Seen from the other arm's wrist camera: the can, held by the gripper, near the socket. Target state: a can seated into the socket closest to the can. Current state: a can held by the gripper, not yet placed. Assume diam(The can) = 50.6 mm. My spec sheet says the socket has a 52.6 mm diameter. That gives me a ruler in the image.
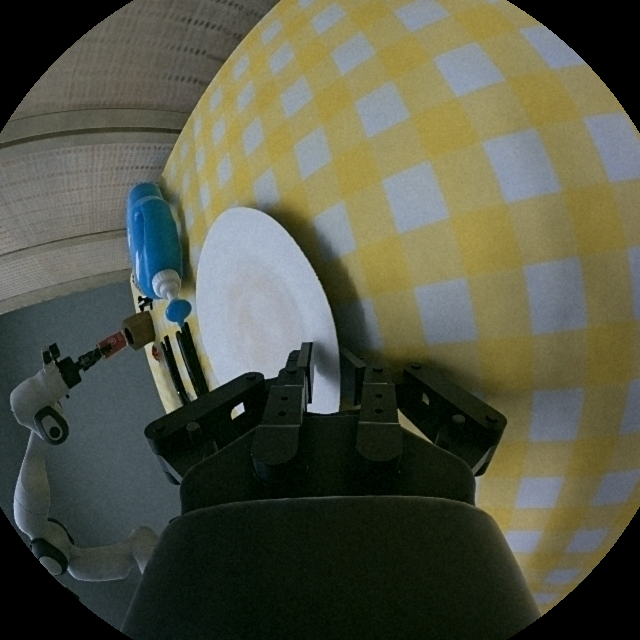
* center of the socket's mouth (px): (129, 336)
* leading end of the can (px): (123, 338)
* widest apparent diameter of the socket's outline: 18 px
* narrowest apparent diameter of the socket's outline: 5 px
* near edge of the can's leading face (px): (125, 337)
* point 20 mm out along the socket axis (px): (123, 339)

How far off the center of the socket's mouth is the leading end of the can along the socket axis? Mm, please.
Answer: Unclear from this far: about 2 to 82 mm. A closer look would settle it.
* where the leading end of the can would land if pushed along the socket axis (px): (127, 336)
